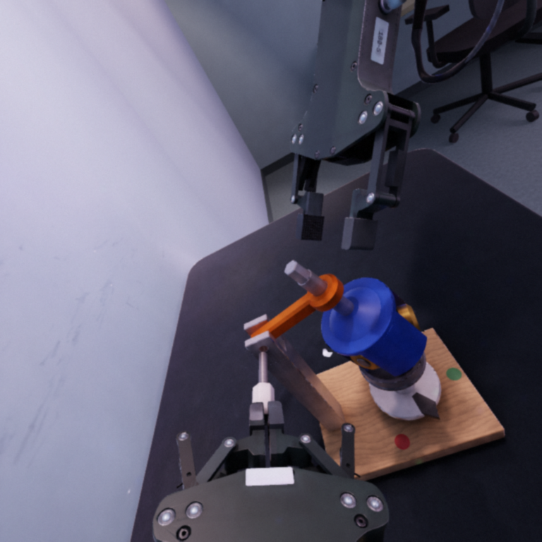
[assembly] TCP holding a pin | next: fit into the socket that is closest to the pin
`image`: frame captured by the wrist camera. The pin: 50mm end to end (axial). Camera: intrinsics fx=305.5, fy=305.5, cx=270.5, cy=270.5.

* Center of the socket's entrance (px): (263, 349)
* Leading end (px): (263, 353)
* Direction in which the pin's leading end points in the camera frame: [-0.03, -0.58, 0.81]
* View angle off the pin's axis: 51 degrees
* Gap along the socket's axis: 1.3 mm
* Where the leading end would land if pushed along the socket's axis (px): (262, 352)
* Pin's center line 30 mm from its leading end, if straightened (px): (266, 391)
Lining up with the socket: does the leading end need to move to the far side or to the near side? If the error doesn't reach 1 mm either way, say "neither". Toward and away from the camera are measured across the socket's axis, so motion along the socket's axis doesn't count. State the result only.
Near side
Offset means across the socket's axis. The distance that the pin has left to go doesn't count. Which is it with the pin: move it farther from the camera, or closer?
Move it closer to the camera, 3.7 mm.
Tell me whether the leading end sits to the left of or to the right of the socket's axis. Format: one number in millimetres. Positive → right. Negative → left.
-0.8
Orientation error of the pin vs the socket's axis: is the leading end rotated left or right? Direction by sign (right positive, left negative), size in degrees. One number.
4
